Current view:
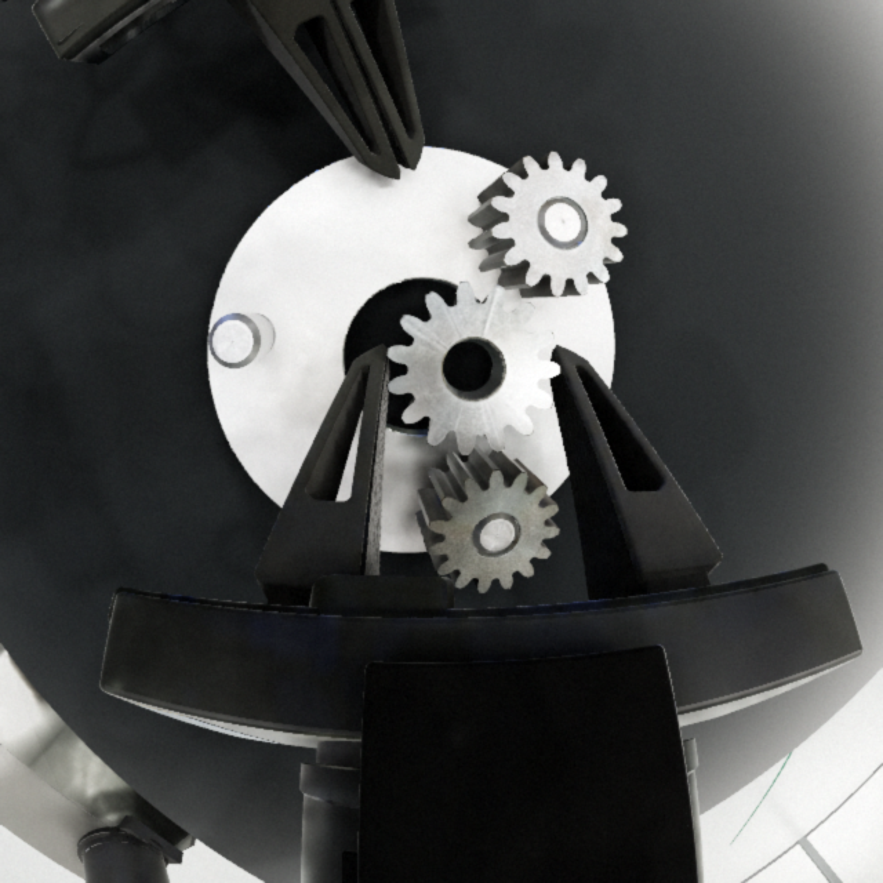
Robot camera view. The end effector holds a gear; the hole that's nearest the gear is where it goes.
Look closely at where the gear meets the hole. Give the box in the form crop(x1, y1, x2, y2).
crop(240, 140, 670, 570)
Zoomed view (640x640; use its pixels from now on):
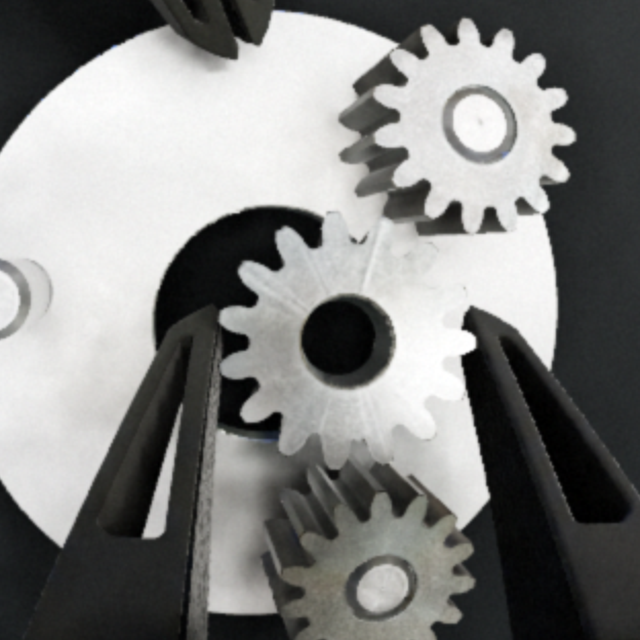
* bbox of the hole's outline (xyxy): [154, 205, 387, 438]
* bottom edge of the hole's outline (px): (274, 440)
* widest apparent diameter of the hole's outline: 236 px
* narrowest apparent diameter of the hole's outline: 230 px
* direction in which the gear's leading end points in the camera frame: [0.00, -0.19, 0.98]
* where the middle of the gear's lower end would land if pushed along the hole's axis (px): (325, 331)
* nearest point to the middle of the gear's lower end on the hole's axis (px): (281, 330)
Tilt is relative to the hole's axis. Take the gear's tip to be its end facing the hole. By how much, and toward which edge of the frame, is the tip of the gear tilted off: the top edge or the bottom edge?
6° toward the bottom edge
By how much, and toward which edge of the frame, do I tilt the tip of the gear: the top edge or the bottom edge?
6° toward the top edge
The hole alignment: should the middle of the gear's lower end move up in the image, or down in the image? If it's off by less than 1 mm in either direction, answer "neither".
up
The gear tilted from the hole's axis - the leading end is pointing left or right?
right
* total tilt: 12°
